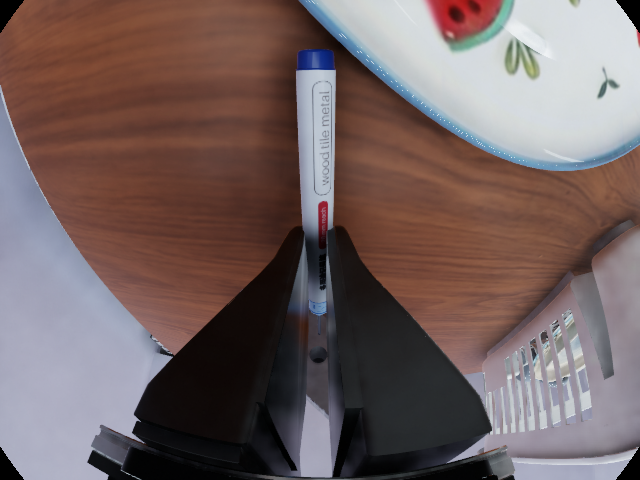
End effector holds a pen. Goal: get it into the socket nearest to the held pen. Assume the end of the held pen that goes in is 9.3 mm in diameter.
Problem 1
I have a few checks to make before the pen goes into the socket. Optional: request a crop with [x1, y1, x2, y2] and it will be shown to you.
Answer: [270, 280, 380, 390]
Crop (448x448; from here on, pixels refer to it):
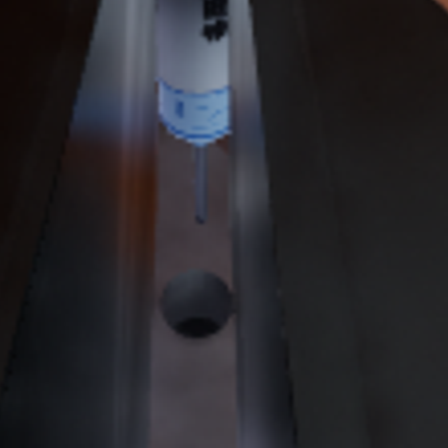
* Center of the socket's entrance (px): (196,303)
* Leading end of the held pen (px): (201,221)
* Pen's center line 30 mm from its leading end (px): (199,75)
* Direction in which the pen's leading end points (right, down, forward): [0.01, 0.80, 0.59]
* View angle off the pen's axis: 33°
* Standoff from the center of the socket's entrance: 26.5 mm

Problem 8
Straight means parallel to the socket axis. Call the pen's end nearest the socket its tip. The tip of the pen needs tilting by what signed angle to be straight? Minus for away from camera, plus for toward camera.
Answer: -12°

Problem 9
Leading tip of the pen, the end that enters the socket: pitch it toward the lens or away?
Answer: Away

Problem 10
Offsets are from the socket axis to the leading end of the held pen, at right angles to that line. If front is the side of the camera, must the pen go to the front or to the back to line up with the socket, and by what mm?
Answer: To the front, 3.8 mm.

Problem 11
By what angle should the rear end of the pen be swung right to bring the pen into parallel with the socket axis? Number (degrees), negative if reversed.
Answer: 0
